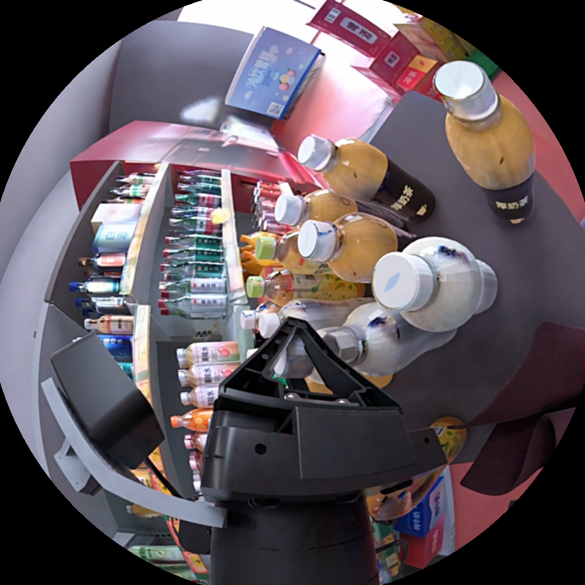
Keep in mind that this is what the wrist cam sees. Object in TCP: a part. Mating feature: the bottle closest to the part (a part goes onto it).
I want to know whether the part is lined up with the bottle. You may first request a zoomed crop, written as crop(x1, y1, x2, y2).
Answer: crop(260, 300, 370, 410)
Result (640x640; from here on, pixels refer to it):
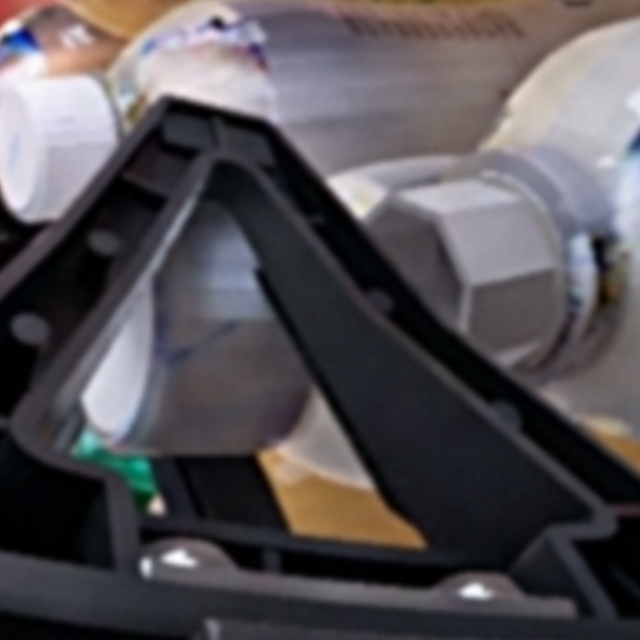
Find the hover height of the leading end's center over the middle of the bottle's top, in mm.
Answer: 23.2
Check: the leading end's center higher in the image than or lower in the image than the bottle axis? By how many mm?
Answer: 0.2 mm higher
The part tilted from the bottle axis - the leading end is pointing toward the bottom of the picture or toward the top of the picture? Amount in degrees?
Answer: 9 degrees down
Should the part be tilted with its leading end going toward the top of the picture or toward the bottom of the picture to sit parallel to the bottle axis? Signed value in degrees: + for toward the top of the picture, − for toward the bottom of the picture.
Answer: 9
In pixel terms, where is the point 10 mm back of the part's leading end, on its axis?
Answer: (179, 314)
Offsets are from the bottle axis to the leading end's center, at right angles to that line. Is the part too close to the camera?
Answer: Yes.
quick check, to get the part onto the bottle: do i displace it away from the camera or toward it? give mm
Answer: away from the camera, 3.9 mm
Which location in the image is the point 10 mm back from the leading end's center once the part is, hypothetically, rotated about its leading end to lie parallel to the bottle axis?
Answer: (185, 327)
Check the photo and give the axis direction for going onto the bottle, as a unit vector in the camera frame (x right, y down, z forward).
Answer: [0.87, 0.01, 0.50]
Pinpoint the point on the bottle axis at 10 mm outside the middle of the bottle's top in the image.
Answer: (339, 303)
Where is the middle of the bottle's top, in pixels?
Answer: (403, 291)
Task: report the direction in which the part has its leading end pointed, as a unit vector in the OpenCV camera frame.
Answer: [0.93, 0.12, 0.36]
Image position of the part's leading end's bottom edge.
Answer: (266, 452)
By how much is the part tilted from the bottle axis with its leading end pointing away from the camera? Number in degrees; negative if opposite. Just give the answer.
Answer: -6
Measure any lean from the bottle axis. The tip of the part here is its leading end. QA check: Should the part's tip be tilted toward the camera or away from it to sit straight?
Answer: The tip should be tilted 6° away from the camera.
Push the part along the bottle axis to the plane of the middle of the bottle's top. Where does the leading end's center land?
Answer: (422, 286)
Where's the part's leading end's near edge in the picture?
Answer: (329, 301)
